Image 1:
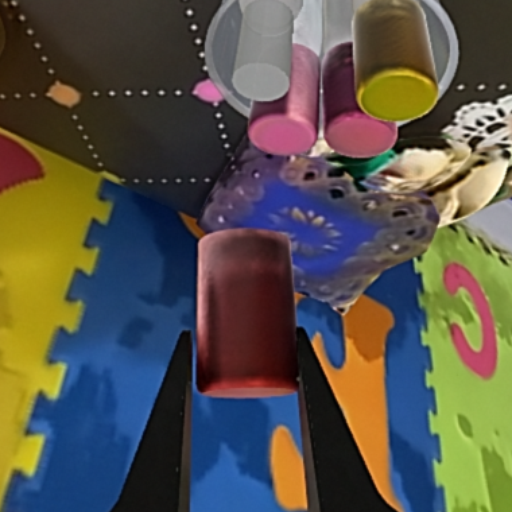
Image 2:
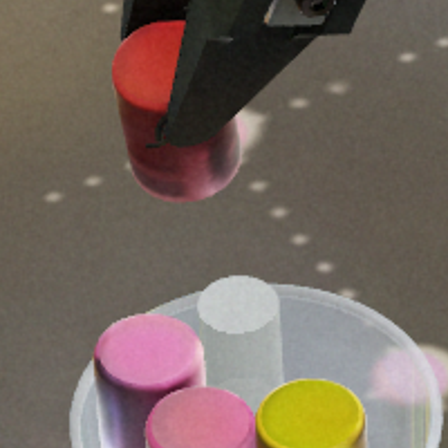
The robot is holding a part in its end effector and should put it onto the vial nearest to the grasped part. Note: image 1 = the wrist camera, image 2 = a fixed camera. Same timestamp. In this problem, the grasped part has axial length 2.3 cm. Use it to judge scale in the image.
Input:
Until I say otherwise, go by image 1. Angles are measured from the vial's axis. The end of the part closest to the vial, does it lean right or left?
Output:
It leans left.
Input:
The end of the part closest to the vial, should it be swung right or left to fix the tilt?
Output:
It should be swung right.
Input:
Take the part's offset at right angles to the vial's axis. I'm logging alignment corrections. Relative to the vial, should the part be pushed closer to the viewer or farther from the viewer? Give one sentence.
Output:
It should be pushed closer to the viewer.
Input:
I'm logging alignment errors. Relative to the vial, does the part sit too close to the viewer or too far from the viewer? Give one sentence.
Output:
It sits too far from the viewer.
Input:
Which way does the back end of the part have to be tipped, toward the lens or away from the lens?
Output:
Toward the lens
